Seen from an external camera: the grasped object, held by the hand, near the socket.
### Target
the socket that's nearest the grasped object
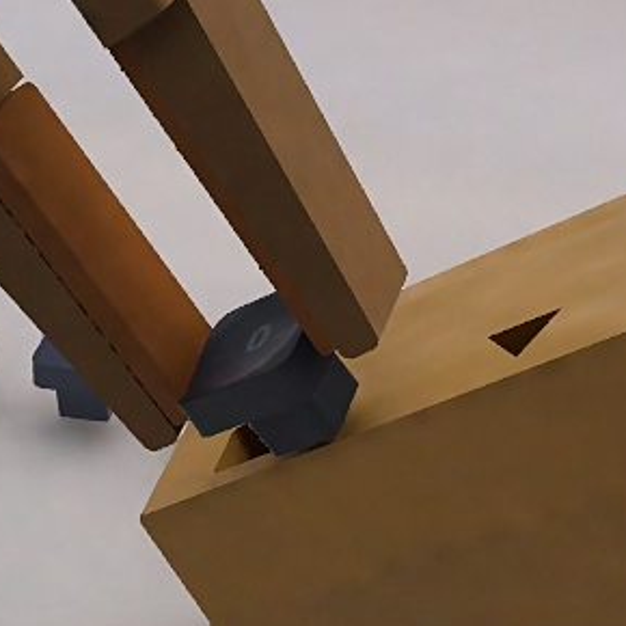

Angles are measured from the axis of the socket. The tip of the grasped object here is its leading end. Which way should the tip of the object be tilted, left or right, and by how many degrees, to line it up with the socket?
Left, 7.0 degrees

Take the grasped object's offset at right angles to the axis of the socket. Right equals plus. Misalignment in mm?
6.2 mm

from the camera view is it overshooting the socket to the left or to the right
to the right

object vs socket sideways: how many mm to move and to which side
6.2 mm, left

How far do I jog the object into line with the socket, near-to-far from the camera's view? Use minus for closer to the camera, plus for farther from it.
+8.0 mm

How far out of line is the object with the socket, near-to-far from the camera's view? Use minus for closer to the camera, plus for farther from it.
-8.0 mm

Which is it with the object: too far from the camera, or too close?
Too close to the camera, 8.0 mm.

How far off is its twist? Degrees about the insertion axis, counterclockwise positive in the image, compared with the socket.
-10.0

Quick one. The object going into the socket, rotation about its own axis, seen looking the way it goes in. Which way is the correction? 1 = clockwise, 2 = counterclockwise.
2

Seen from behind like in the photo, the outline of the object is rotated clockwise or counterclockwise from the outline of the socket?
clockwise

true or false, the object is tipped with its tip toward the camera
false

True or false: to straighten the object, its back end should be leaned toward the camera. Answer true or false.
false

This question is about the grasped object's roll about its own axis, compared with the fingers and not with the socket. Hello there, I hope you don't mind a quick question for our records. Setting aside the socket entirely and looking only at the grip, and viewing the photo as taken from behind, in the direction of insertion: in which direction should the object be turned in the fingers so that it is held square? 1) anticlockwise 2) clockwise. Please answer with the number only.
1

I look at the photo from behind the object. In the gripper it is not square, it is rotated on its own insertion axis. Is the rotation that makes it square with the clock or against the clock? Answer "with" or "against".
against
